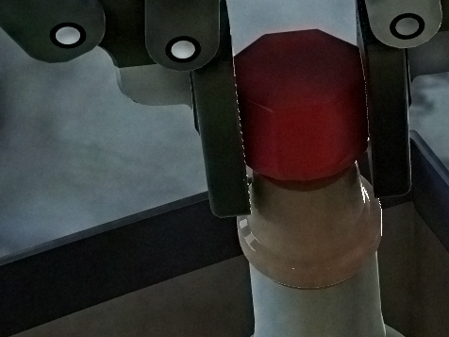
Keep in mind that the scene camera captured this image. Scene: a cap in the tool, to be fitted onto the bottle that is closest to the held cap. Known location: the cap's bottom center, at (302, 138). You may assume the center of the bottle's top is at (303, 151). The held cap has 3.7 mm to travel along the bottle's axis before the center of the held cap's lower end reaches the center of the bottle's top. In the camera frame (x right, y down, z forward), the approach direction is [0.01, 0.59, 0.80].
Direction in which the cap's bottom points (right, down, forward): [0.04, 0.76, 0.65]

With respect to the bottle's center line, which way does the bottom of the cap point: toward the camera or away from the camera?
Toward

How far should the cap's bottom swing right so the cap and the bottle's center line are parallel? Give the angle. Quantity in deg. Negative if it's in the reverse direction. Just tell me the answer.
-1
